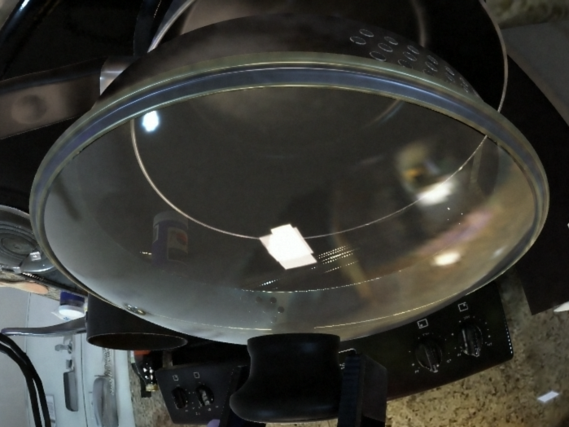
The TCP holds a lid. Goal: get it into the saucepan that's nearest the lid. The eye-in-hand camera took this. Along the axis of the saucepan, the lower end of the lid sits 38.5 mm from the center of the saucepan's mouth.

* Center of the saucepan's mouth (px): (339, 144)
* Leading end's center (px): (289, 228)
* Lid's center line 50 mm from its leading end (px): (293, 336)
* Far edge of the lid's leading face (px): (320, 288)
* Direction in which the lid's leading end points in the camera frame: [-0.06, -0.88, 0.47]
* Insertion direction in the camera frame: [-0.21, -0.87, 0.45]
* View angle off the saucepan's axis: 48 degrees
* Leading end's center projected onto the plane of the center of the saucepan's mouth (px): (277, 167)
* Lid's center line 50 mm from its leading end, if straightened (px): (311, 334)

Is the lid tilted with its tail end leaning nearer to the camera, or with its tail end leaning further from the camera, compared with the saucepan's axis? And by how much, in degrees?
Nearer, 2 degrees

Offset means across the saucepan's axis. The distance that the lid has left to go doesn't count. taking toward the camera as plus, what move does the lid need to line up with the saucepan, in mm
+4 mm

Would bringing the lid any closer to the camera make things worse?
No

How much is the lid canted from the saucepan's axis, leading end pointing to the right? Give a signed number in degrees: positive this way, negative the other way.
9
